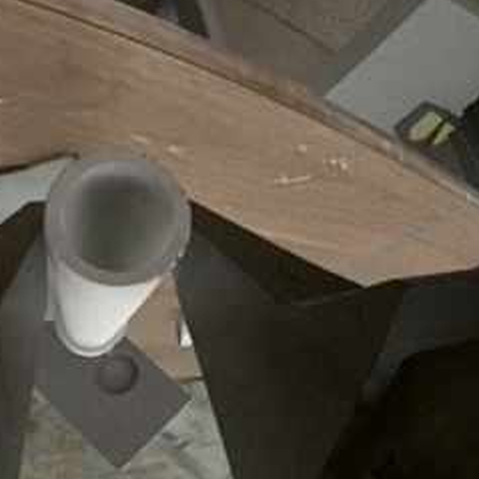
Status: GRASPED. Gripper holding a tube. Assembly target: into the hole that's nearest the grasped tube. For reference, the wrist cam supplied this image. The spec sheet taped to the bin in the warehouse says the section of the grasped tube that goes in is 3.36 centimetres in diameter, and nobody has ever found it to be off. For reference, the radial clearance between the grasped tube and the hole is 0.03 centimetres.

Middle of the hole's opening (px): (116, 372)
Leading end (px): (89, 324)
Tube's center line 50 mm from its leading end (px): (92, 312)
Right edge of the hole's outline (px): (139, 371)
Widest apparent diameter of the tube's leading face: 64 px
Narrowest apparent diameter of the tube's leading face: 63 px
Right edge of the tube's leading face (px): (122, 323)

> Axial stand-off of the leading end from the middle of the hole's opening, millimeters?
Hard to tell from nearly end-on: about 106 to 145 mm. A look from the side would help.
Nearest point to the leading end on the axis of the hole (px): (106, 330)
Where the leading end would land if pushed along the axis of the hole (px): (104, 368)

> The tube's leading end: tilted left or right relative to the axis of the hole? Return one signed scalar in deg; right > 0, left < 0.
-6.3

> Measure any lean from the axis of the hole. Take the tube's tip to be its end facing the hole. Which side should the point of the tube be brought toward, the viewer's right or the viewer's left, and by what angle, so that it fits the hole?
The viewer's right, 6.3°

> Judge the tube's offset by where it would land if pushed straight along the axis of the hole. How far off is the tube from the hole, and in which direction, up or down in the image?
3.8 mm up

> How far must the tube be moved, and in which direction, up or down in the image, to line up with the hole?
3.8 mm down

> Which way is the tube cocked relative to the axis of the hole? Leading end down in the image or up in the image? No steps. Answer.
Up

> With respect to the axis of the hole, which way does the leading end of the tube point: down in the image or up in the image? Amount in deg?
Up, 10.2°
